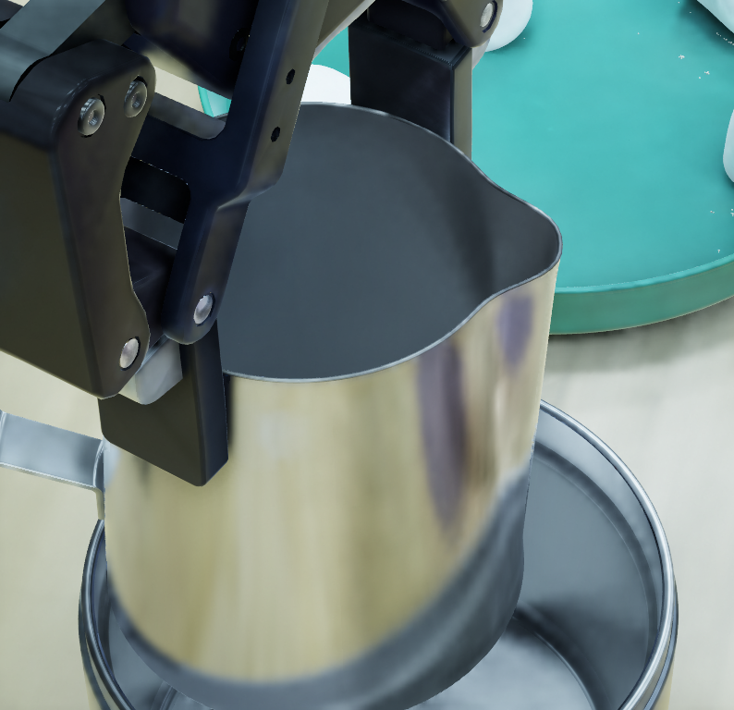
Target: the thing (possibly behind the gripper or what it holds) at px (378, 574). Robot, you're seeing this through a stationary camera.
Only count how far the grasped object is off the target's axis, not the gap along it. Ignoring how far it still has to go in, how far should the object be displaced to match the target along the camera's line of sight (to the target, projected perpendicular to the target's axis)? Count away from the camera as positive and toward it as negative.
-2.5 mm
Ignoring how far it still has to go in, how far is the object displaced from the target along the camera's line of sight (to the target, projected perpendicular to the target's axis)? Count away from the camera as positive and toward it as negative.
+2.5 mm
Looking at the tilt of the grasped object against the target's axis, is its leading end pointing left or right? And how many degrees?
0°
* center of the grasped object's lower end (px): x=315, y=560
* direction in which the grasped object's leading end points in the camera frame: [-0.02, 0.70, 0.72]
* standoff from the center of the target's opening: 1.6 mm
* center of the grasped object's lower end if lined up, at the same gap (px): x=378, y=569
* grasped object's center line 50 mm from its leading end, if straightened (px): x=308, y=380
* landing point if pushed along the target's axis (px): x=316, y=566
